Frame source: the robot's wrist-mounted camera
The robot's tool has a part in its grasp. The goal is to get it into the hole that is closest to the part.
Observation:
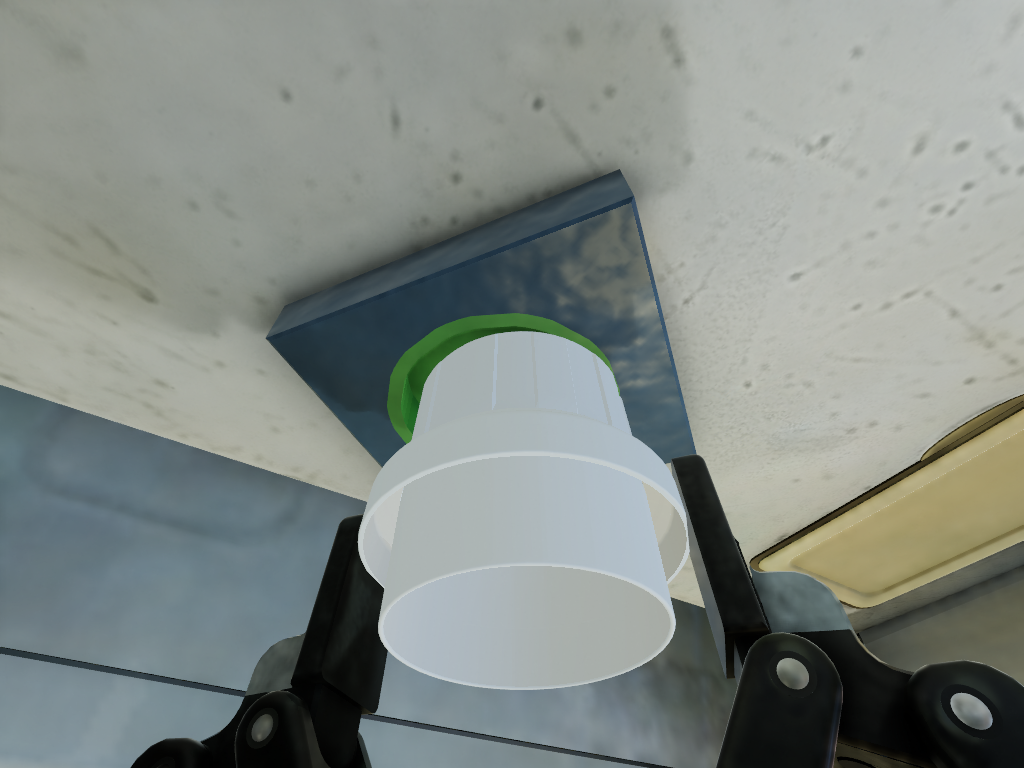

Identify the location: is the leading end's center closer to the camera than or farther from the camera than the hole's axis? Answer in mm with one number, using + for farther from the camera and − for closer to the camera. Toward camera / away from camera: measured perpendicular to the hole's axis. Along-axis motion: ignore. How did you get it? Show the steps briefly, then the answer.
Leading end at (520, 409), hole at (503, 410)
Gap along the axis ≈ 3.1 mm
Pushed straight in, it lands at (520, 402)
Its miss has a component of 7.5 px closer to the camera
Scale that way ≈ 2.41 px/mm
Offset = 7.5 / 2.41 = 3.1 mm
Answer: -3.1
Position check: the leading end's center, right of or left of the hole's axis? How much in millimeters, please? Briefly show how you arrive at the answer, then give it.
Leading end at (520, 409), hole at (503, 410)
Gap along the axis ≈ 3.1 mm
Pushed straight in, it lands at (520, 402)
Its miss has a component of 16.6 px right
Scale that way ≈ 3.32 px/mm
Offset = 16.6 / 3.32 = 5.0 mm
Answer: right, 5.0 mm
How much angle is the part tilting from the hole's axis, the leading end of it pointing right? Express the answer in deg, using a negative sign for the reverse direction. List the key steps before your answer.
Leading end at (520, 409)
50 mm back along its center line: (524, 568)
If it were straight, that would be at (528, 568)
The difference has a component of 3.4 px left
At about 4.56 px/mm, that's 3.4 / 4.56 = 0.7 mm
Its tail end leans asin(0.7 / 50) = 1° that way, so its leading end points right
Answer: +1
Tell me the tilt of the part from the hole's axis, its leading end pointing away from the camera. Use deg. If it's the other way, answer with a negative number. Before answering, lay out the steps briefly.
Leading end at (520, 409)
50 mm back along its center line: (524, 568)
If it were straight, that would be at (528, 568)
The difference has a component of 0.3 px farther from the camera
At about 2.34 px/mm, that's 0.3 / 2.34 = 0.1 mm
Its tail end leans asin(0.1 / 50) = 0° that way
Answer: 0
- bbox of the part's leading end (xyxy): [422, 329, 620, 471]
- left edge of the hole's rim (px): (401, 413)
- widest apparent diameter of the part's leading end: 198 px
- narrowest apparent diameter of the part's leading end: 142 px
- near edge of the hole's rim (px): (500, 325)
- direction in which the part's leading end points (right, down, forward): [-0.01, -0.66, 0.75]
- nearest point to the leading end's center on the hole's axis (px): (503, 417)
